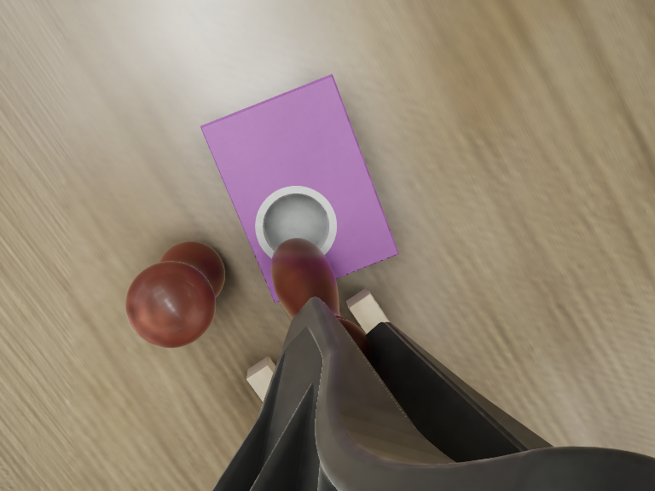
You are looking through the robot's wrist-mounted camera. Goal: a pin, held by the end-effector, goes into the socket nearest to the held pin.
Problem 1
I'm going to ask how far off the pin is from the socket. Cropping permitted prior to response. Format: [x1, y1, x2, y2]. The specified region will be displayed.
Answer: [170, 130, 390, 350]
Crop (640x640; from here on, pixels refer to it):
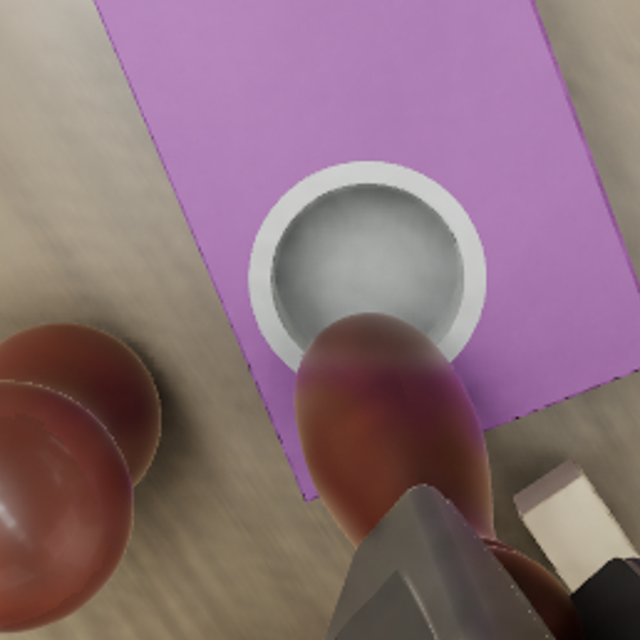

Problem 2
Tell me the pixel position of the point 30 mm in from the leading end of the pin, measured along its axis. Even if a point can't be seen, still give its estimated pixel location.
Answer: [409, 484]

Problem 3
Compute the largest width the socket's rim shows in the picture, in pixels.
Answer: 194 px

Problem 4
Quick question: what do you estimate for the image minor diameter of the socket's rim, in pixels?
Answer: 190 px

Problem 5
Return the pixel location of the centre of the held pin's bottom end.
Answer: [367, 377]

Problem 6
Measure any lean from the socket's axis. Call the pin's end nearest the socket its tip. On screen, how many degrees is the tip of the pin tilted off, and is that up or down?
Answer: 9°, up

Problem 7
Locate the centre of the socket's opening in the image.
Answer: [368, 280]

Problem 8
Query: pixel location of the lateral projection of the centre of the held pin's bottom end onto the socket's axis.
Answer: [368, 285]

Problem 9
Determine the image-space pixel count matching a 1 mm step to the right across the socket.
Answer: 8.5

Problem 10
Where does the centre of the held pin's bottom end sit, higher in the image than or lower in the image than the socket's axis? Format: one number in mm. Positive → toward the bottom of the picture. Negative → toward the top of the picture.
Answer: 10.8

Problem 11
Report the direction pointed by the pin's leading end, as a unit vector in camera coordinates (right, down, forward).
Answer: [-0.19, -0.33, 0.92]

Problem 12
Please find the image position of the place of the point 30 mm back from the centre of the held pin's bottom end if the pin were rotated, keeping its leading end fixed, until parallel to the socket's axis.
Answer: [373, 439]

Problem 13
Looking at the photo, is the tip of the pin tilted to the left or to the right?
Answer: To the left.

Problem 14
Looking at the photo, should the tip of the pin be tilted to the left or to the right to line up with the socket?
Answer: To the right.

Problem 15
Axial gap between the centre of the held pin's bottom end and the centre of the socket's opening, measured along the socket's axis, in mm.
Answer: Can't tell exactly when looking along the axis: roughly 0 to 22 mm. A look from the side would settle it.

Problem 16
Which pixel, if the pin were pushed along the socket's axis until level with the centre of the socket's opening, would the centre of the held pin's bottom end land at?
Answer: [366, 370]

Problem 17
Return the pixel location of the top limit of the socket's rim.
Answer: [367, 183]
